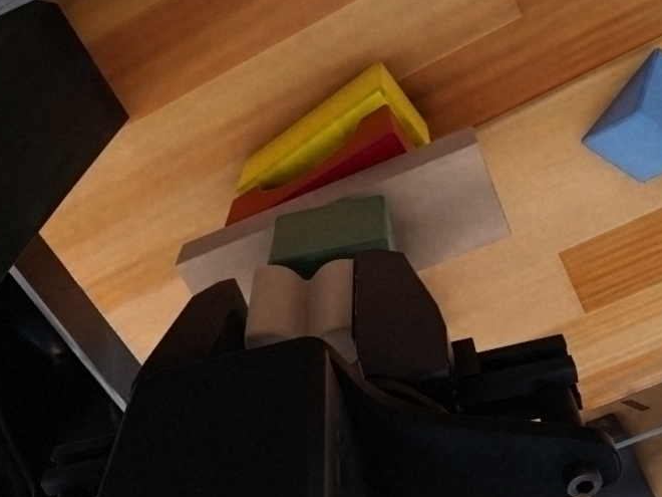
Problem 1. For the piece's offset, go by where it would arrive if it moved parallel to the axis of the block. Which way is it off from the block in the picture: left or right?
Left
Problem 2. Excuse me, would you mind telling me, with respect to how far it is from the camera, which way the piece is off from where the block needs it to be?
Too near the camera
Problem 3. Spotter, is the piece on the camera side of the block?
Yes
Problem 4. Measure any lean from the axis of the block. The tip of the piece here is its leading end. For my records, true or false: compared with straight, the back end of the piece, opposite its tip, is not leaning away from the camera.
False
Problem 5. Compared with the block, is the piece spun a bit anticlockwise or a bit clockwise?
clockwise
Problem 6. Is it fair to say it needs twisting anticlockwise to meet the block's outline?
Yes
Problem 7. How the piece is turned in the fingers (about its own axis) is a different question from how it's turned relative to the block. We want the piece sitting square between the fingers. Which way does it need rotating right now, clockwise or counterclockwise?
It needs rotating counterclockwise, by 12°.
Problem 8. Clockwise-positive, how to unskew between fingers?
-12°
